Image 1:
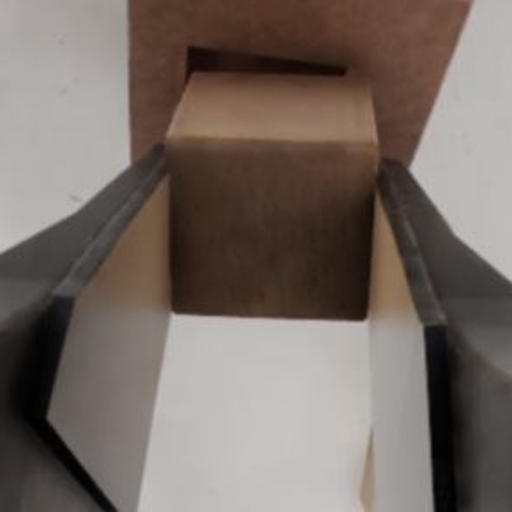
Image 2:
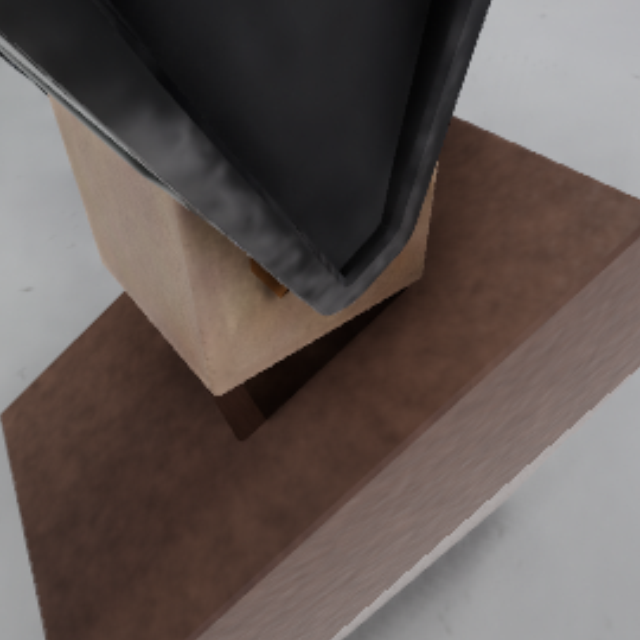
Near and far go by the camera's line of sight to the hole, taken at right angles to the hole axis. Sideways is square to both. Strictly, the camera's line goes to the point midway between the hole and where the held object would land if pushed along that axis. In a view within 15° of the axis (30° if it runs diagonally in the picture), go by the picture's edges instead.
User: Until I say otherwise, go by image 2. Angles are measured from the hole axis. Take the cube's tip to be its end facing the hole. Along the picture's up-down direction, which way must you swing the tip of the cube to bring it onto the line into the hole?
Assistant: Upward

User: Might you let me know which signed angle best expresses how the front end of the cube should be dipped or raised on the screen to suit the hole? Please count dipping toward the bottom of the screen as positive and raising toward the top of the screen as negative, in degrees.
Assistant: -31.1°

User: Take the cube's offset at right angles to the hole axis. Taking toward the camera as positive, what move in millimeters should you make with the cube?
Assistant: -3.8 mm

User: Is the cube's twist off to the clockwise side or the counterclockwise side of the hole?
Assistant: counterclockwise
